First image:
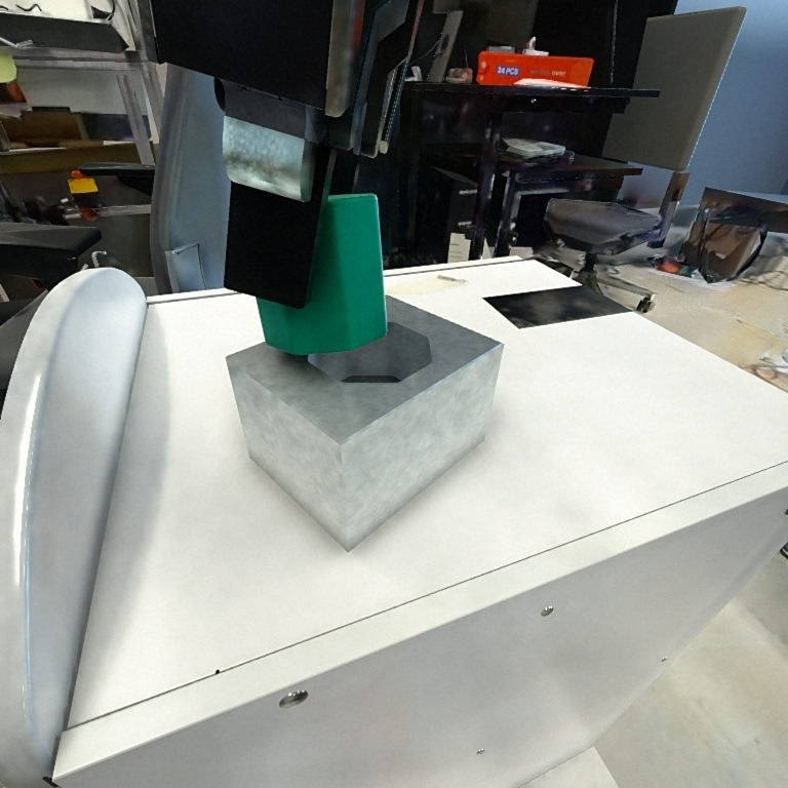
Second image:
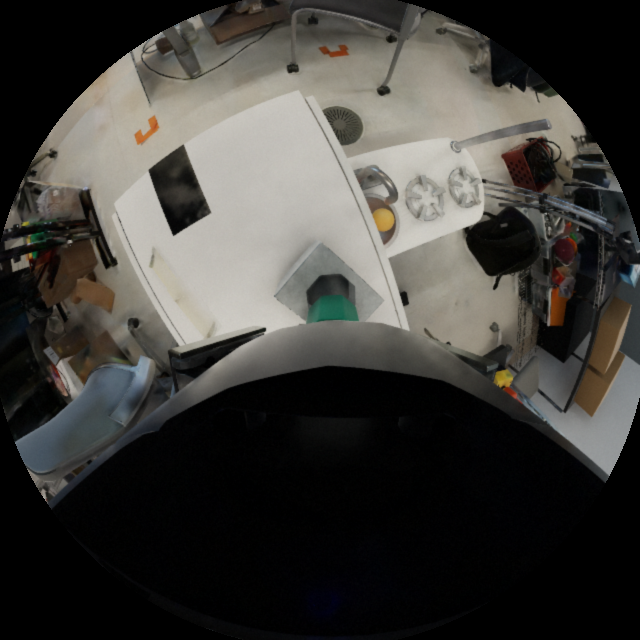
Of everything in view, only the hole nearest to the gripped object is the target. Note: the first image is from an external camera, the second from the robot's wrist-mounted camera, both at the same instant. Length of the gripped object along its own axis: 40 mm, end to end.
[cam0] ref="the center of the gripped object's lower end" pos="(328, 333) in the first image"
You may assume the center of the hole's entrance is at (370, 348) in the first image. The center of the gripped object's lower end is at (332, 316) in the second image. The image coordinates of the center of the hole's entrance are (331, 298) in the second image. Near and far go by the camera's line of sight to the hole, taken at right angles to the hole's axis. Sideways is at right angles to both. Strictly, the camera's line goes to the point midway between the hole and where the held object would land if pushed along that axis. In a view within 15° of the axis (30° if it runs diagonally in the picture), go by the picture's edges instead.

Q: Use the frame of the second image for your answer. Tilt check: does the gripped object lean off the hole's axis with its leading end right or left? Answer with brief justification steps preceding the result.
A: Leading end at (332, 316)
10 mm back along its center line: (332, 322)
If it were straight, that would be at (334, 321)
The difference has a component of 2.3 px left
At about 1.28 px/mm, that's 2.3 / 1.28 = 1.8 mm
Its rear end leans asin(1.8 / 10) = 10° that way, so its leading end points right
So: right

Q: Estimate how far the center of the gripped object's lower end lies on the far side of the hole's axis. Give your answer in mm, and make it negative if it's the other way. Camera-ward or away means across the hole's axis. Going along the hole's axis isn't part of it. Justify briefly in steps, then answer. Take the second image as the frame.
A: The second image: leading end at (332, 316), hole at (331, 298)
The first image: leading end at (328, 333), hole at (370, 348)
Let g be the gap along the axis, d the offset away from the second image's camera, and s the offset to the right in the second image
s ≈ -5.6 mm
In the second image it looks 13.4 mm out along the axis: 0.33 g + 0.94 d + 0.04 s = 13.4
In the first image it looks 5.1 mm out along the axis: 0.87 g - 0.17 d - 0.47 s = 5.1
Solving: g = 5.3 mm, d = 12.6 mm
So: 12.6

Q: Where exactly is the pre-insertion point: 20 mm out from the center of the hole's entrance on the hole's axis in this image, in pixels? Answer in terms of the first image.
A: (369, 292)

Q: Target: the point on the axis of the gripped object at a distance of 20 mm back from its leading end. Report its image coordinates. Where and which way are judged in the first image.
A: (319, 271)

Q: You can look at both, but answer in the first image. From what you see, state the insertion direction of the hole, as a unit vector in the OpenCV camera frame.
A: [-0.02, 0.81, 0.59]

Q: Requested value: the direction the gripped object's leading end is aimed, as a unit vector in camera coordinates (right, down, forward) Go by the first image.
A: [0.07, 0.89, 0.46]

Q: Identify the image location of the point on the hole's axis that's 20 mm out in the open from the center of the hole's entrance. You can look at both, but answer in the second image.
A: (335, 306)

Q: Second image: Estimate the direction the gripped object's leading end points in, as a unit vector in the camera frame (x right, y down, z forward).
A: [0.04, -0.47, 0.88]

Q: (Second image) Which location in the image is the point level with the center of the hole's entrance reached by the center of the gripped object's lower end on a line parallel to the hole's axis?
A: (331, 314)

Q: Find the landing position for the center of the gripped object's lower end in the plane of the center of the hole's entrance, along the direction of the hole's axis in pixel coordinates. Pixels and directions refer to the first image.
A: (329, 347)
